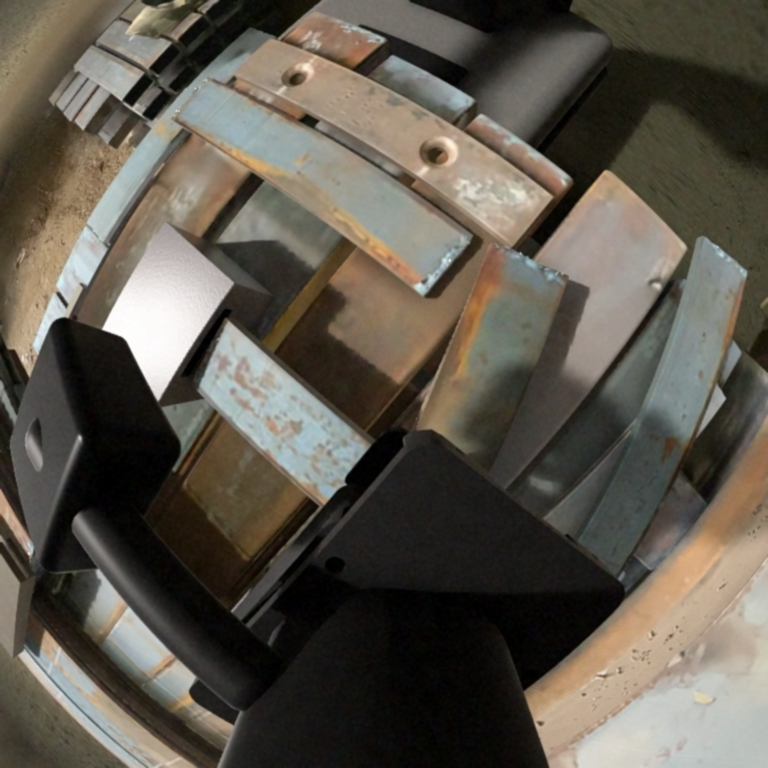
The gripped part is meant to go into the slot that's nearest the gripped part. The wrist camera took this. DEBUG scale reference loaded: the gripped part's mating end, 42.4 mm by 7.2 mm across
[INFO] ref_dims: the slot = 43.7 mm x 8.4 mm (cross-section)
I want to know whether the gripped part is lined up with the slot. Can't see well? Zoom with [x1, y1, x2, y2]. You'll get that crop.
[130, 270, 420, 560]
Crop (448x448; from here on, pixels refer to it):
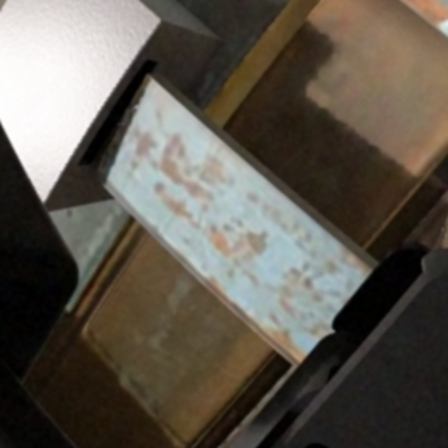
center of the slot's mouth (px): (115, 114)
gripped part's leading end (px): (122, 124)
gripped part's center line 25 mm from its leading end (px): (171, 171)
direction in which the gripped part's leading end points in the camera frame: [-0.77, -0.63, 0.12]
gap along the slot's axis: 2.7 mm
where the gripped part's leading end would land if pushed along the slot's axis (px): (117, 119)
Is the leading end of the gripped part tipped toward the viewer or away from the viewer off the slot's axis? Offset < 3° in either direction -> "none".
away
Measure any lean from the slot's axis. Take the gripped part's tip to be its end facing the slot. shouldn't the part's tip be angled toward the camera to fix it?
yes
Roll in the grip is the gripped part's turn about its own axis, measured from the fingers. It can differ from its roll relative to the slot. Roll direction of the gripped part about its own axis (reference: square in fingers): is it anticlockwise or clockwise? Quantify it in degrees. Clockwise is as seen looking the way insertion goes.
anticlockwise, 11°
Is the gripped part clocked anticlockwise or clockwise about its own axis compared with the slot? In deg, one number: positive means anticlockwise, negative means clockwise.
9
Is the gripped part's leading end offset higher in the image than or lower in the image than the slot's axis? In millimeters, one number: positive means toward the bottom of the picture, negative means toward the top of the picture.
0.7
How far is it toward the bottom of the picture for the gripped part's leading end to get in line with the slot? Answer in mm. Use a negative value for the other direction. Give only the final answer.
-0.7
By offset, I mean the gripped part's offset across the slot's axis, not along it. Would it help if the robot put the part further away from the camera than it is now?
No
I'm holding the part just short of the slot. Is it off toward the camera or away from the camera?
It's off away from the camera.
